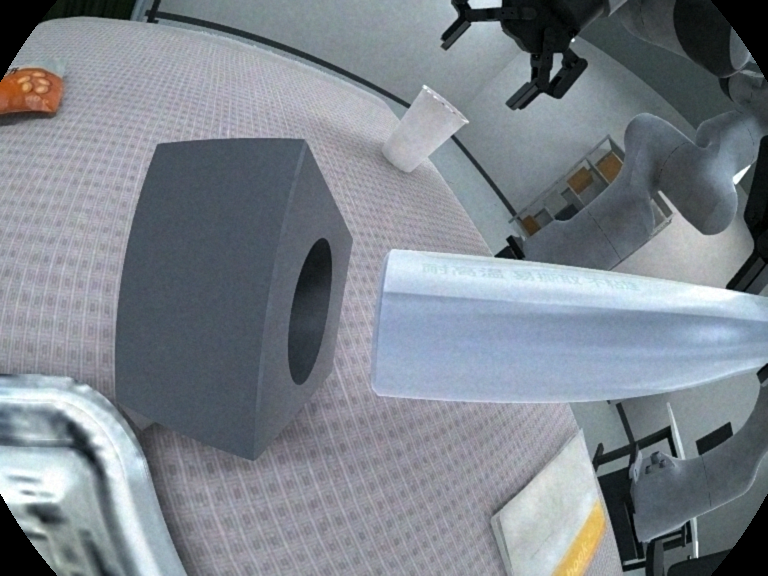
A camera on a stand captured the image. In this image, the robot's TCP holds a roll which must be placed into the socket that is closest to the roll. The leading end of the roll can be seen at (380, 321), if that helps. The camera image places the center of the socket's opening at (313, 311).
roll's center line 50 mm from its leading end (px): (556, 332)
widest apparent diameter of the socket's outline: 149 px
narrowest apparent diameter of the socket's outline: 36 px
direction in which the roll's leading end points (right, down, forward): [-0.99, -0.07, 0.08]
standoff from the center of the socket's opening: 17.9 mm
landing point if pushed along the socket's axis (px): (314, 310)

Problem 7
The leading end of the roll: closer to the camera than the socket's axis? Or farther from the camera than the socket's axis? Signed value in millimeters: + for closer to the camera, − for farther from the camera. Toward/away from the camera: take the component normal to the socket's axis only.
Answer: -0.1

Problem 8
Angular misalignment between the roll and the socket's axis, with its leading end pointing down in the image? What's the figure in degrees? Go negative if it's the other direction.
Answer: +4

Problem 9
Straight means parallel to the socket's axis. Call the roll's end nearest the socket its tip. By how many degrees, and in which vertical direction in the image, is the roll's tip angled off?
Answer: 4° down

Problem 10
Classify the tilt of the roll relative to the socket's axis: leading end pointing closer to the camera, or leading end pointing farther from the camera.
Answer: farther

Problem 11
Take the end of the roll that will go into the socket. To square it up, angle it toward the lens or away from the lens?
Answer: Toward the lens
